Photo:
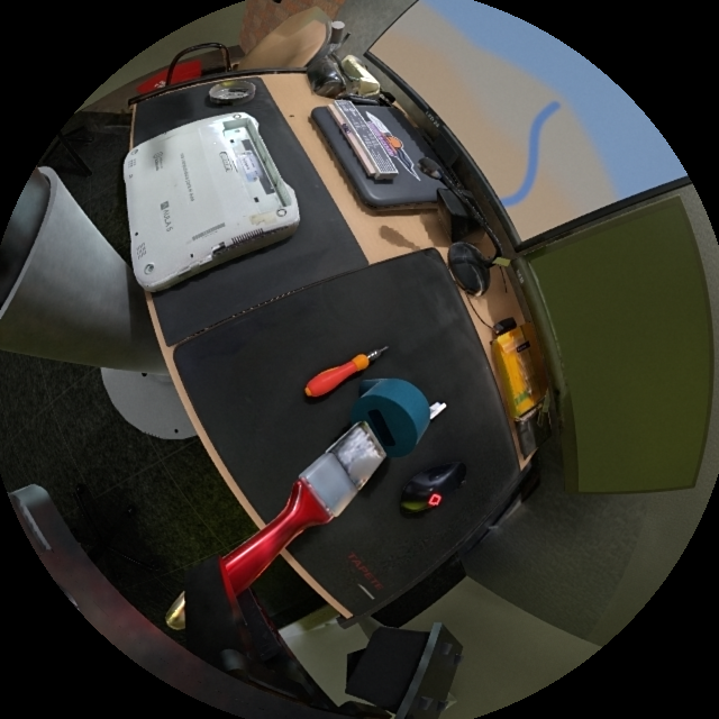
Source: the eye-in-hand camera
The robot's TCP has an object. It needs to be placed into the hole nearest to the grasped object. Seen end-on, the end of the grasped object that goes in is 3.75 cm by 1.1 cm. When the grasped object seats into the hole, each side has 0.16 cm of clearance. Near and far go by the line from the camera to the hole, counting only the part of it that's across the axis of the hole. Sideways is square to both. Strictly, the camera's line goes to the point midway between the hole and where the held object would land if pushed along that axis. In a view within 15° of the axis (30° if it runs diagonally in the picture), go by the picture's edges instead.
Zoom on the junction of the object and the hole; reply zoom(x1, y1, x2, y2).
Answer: zoom(230, 340, 480, 590)
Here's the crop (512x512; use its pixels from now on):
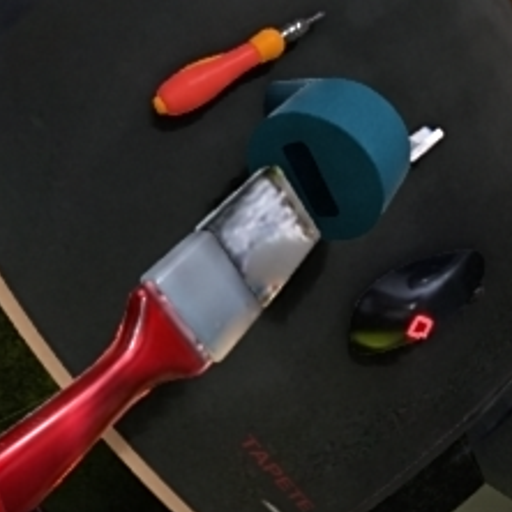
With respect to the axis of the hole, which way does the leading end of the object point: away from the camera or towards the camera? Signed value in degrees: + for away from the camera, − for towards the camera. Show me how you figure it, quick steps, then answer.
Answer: If it were straight, the object would be seen about 48° from end-on
It's seen about 47° from end-on
Its rear end leans 48 - 47 = 1° towards the camera, so its leading end points away from the camera
Final answer: 1
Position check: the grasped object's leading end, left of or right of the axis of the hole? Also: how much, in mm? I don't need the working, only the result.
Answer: 0.0 mm
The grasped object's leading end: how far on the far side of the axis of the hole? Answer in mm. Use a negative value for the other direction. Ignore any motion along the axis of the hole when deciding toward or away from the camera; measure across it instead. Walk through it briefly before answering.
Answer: Leading end at x=293, y=201, hole at x=311, y=181
Gap along the axis ≈ 25.0 mm
Pushed straight in, it lands at x=321, y=169
Its miss has a component of 15.6 px towards the camera
Scale that way ≈ 1.6 px/mm
Offset = 15.6 / 1.6 = 9.8 mm
Final answer: -9.8
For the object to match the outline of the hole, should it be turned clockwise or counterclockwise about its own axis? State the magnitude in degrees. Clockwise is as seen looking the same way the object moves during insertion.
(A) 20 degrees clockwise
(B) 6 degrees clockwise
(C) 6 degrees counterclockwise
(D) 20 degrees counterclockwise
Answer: B
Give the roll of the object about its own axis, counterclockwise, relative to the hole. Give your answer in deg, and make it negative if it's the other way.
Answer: 6
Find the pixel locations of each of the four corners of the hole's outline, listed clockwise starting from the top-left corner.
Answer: x=280, y=145, x=304, y=140, x=342, y=215, x=317, y=218
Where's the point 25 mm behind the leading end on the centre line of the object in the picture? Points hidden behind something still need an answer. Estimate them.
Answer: x=260, y=237
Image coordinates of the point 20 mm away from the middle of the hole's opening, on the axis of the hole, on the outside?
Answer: x=289, y=206
